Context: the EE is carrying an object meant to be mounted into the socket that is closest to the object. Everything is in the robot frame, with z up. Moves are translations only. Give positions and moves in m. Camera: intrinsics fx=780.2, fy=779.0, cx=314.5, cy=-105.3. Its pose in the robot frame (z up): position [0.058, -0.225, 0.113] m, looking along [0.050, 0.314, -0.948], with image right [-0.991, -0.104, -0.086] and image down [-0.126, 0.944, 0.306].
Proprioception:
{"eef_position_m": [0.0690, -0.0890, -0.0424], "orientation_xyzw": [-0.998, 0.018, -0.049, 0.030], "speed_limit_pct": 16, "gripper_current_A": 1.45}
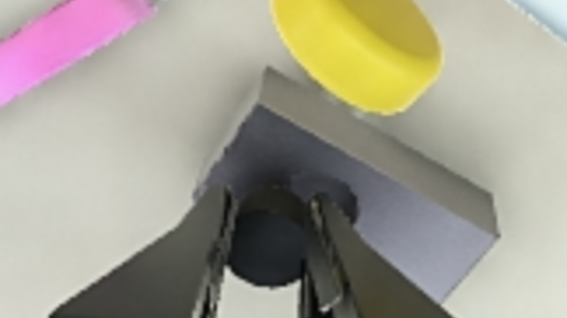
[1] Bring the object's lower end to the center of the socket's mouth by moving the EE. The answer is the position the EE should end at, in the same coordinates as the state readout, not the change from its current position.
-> [0.0591, -0.0905, -0.0452]
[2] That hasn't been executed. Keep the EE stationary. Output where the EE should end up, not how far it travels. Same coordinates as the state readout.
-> [0.0690, -0.0890, -0.0424]
